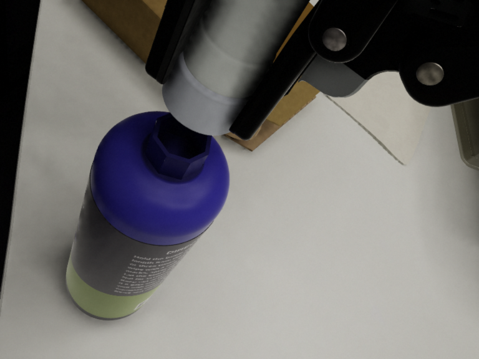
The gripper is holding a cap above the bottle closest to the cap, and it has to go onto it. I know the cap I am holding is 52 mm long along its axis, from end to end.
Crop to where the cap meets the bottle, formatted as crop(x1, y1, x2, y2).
crop(80, 0, 310, 230)
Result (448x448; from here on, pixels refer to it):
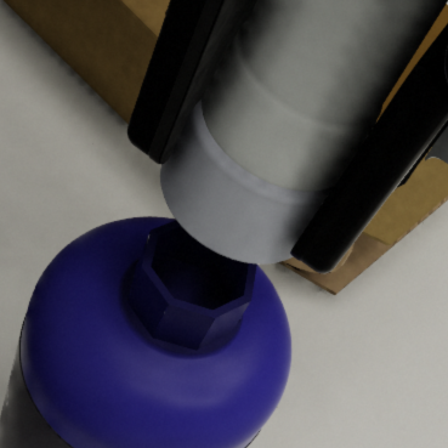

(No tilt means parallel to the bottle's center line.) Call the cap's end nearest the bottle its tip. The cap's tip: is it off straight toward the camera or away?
Toward, by 5°.

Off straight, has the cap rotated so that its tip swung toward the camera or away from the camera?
Toward the camera

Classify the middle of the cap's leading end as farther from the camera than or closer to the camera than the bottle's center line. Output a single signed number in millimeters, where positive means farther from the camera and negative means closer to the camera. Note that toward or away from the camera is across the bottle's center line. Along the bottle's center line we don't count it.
2.9

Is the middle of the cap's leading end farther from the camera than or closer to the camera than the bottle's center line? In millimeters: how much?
2.9 mm farther

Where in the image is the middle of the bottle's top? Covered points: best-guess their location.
(201, 264)

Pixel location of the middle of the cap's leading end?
(238, 199)

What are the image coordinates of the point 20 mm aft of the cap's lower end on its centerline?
(292, 103)

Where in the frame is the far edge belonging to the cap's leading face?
(261, 153)

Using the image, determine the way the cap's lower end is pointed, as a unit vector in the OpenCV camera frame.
[-0.43, 0.53, 0.73]

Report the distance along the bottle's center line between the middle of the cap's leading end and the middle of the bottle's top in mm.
14.7 mm

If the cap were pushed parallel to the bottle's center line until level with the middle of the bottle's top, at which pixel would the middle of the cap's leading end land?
(210, 253)
